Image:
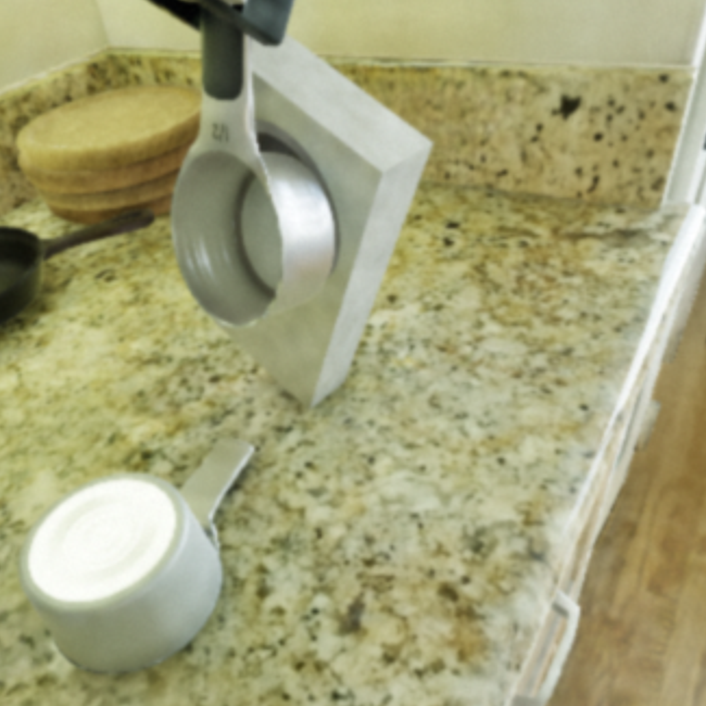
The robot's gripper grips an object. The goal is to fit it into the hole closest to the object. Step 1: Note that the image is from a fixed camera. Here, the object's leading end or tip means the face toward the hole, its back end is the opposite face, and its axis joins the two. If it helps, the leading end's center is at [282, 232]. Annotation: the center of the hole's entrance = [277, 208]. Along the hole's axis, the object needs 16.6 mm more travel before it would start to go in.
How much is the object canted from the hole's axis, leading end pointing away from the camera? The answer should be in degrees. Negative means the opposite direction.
10

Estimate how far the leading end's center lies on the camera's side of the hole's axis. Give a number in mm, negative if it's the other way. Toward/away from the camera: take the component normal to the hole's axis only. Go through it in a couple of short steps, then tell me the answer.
Leading end at [282, 232], hole at [277, 208]
Gap along the axis ≈ 16.6 mm
Pushed straight in, it lands at [308, 217]
Its miss has a component of 23.4 px closer to the camera
Scale that way ≈ 1.27 px/mm
Offset = 23.4 / 1.27 = 18.4 mm
=> 18.4
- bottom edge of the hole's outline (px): [312, 275]
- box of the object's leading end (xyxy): [235, 154, 336, 305]
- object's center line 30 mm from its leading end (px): [231, 240]
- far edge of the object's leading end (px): [240, 252]
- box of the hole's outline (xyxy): [227, 131, 331, 276]
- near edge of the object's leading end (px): [332, 209]
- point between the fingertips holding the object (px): [254, 12]
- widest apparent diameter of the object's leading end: 152 px
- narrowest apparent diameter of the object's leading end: 99 px
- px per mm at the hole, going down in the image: 2.2
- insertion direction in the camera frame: [0.68, -0.56, 0.47]
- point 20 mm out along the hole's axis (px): [246, 226]
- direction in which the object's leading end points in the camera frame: [0.68, -0.32, 0.67]
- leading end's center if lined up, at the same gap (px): [251, 223]
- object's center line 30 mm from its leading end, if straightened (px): [233, 261]
